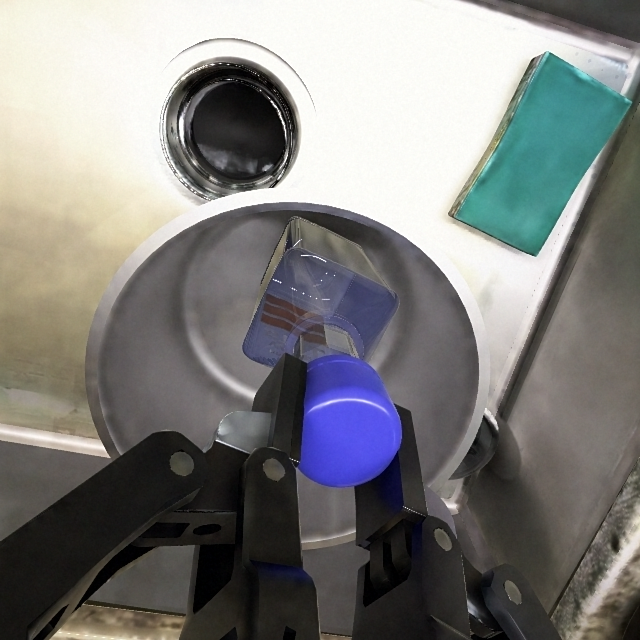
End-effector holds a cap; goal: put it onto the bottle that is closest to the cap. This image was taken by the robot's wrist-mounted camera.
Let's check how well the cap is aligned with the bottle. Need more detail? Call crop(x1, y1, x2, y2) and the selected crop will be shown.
crop(210, 280, 400, 470)
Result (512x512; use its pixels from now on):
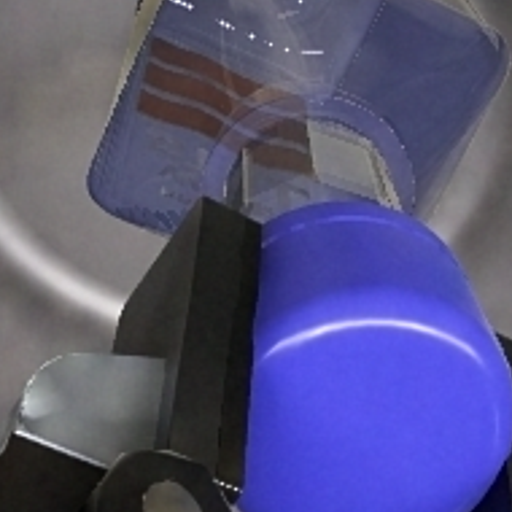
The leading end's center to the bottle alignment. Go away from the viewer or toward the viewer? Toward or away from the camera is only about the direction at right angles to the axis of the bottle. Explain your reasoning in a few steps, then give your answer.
Leading end at (336, 327), bottle at (317, 261)
Gap along the axis ≈ 22.9 mm
Pushed straight on, it lands at (322, 240)
Its miss has a component of 20.1 px toward the viewer
Scale that way ≈ 6.81 px/mm
Offset = 20.1 / 6.81 = 3.0 mm
So: Away
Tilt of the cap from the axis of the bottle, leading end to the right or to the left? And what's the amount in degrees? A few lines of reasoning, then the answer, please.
Leading end at (336, 327)
20 mm back along its center line: (365, 428)
If it were straight, that would be at (352, 430)
The difference has a component of 13.2 px to the right
At about 10.13 px/mm, that's 13.2 / 10.13 = 1.3 mm
Its back end leans asin(1.3 / 20) = 4° that way, so its leading end points to the left
So: 4° left
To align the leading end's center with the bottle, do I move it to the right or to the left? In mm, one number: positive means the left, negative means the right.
1.0
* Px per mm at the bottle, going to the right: 7.5
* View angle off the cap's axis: 31°
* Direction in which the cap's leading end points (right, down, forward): [-0.11, -0.32, 0.94]
